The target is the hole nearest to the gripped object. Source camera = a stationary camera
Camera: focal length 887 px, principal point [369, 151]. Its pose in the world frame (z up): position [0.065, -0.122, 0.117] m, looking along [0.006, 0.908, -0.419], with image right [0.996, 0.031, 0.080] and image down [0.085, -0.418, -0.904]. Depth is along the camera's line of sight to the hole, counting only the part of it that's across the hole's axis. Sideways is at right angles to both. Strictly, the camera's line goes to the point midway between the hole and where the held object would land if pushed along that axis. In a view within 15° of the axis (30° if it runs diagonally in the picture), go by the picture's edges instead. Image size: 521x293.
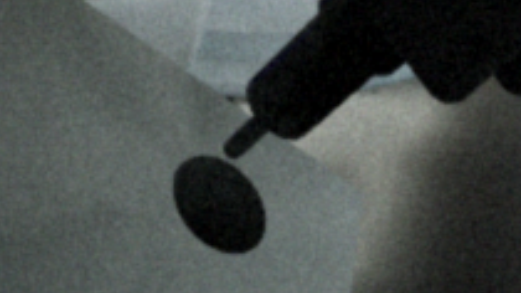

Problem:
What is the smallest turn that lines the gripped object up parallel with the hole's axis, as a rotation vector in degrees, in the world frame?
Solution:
[0, 2, 0]
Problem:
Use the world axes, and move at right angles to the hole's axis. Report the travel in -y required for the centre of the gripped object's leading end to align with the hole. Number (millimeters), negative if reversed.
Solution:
0.5
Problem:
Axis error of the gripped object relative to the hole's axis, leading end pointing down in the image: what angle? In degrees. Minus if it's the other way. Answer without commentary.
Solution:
2
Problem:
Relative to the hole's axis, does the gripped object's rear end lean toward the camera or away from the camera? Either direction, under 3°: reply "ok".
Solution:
ok
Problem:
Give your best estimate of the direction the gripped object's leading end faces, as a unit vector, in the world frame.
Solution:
[-0.59, 0.28, -0.76]
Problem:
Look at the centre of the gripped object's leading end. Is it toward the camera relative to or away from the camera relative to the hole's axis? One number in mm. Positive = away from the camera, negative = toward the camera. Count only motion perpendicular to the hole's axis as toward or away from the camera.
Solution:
-0.3
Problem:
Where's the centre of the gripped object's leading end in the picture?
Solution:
[228, 153]
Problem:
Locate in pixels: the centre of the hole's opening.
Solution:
[221, 203]
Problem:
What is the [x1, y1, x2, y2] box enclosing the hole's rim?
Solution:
[172, 155, 266, 254]
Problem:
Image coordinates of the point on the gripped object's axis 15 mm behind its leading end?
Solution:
[312, 75]
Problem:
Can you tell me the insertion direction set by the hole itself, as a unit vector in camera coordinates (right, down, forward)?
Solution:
[-0.66, 0.49, 0.56]
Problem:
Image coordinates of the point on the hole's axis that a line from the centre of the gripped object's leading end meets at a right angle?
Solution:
[251, 178]
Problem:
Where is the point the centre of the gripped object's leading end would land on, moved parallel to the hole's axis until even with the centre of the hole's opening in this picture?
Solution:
[197, 179]
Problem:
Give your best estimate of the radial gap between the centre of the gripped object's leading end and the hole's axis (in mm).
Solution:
3.7
